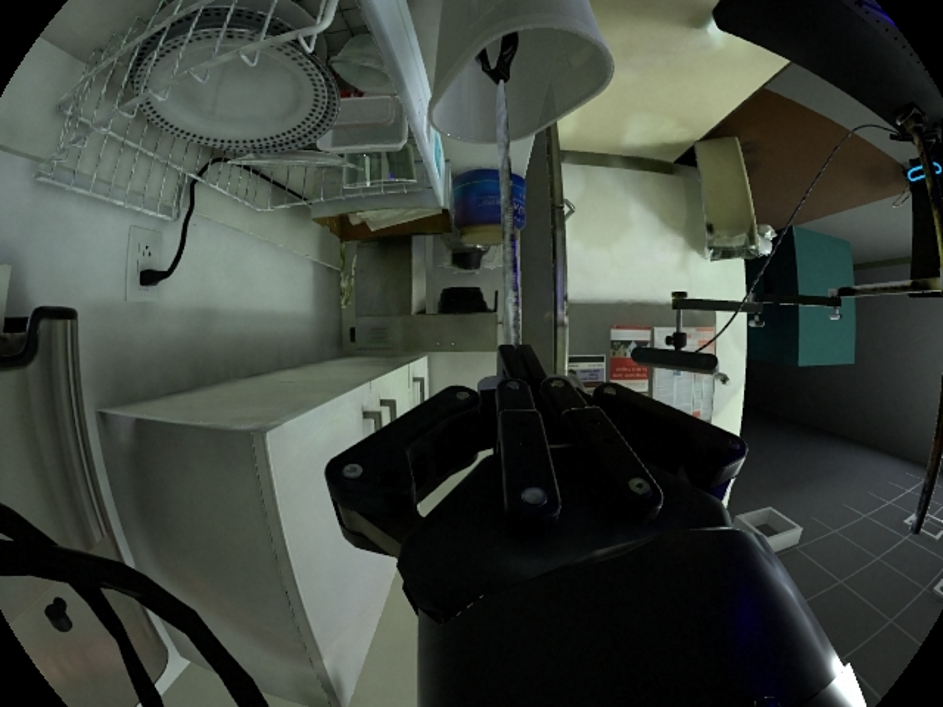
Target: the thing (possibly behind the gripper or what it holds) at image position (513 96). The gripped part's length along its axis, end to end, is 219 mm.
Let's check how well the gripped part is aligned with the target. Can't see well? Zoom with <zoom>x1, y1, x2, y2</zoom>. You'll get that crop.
<zoom>290, 0, 670, 380</zoom>
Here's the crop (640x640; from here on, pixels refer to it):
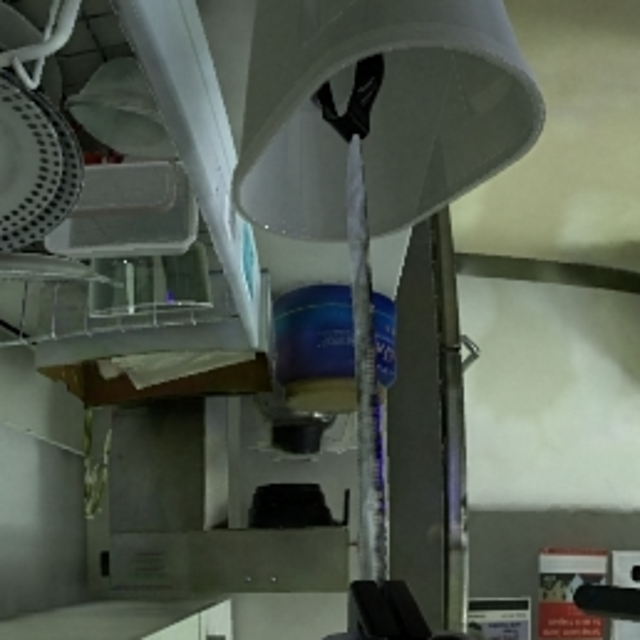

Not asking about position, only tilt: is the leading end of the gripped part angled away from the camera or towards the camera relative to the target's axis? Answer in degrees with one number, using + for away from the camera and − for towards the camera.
+13

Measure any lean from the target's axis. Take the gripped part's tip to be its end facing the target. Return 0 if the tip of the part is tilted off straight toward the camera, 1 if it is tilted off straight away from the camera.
1

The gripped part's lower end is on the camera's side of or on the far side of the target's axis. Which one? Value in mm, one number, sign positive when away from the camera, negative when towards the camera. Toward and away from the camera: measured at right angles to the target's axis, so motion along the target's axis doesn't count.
-20

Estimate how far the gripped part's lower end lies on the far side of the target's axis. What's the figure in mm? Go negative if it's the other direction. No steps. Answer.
-20

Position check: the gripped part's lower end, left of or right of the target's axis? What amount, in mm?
Left, 8 mm

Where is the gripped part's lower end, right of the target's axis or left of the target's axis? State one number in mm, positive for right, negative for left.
-8

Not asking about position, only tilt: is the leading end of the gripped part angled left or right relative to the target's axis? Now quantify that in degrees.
Left, 1°

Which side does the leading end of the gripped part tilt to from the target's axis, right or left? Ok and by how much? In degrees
Left, 1°
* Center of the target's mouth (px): [375, 162]
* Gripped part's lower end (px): [353, 137]
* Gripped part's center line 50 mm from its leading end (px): [359, 218]
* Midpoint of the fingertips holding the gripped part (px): [376, 610]
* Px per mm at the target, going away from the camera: 1.2
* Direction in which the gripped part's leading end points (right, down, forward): [0.00, -0.99, 0.16]
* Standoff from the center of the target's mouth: 1 mm
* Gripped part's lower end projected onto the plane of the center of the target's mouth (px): [353, 136]
